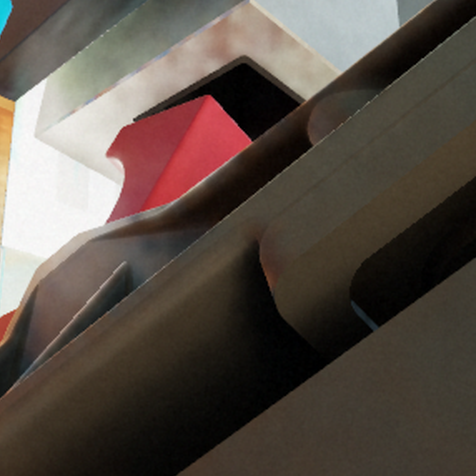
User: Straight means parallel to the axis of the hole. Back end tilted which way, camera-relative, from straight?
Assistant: Toward the camera.
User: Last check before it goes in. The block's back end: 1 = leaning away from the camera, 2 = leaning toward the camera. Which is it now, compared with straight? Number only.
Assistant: 2
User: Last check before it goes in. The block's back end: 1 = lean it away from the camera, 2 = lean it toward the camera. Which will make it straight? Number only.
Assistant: 1
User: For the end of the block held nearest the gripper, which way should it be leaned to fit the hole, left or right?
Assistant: right
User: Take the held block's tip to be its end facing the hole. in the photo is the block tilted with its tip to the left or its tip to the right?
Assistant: right
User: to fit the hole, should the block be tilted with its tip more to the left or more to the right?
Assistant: left
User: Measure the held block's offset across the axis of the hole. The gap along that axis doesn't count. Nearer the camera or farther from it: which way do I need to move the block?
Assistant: Farther from it.
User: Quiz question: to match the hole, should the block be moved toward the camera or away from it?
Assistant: Away from it
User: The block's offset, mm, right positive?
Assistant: -6.7 mm
